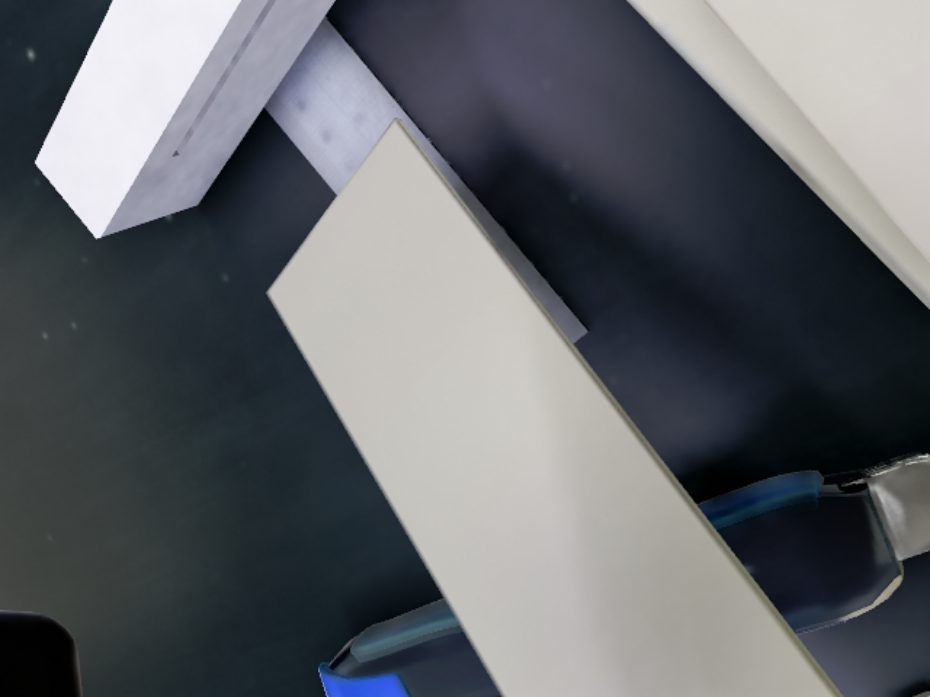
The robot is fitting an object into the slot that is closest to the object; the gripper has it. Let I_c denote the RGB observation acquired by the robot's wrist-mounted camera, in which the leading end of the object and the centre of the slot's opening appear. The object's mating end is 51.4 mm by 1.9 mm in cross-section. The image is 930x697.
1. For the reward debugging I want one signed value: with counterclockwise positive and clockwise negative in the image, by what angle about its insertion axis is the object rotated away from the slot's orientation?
-11°

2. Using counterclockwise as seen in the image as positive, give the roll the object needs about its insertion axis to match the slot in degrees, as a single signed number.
11

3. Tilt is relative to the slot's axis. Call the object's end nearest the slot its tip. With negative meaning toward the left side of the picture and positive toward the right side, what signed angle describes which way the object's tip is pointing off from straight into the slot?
+5°

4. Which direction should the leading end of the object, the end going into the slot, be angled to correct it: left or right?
left

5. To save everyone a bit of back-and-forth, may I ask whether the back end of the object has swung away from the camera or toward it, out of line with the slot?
Toward

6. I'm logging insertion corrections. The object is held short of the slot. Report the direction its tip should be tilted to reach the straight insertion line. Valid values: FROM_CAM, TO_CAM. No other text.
TO_CAM

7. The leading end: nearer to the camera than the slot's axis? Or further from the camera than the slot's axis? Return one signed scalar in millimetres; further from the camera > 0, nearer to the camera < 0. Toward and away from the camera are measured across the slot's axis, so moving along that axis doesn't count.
3.4

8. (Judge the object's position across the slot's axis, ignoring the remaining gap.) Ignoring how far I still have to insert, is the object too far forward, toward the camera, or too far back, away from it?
It's too far back.
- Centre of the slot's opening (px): (224, 77)
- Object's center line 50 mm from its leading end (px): (443, 380)
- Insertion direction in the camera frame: [-0.64, -0.77, 0.05]
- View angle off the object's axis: 51°
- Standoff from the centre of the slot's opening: 36.3 mm
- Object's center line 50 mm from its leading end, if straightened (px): (476, 385)
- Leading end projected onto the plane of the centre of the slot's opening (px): (226, 84)
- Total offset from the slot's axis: 3.5 mm
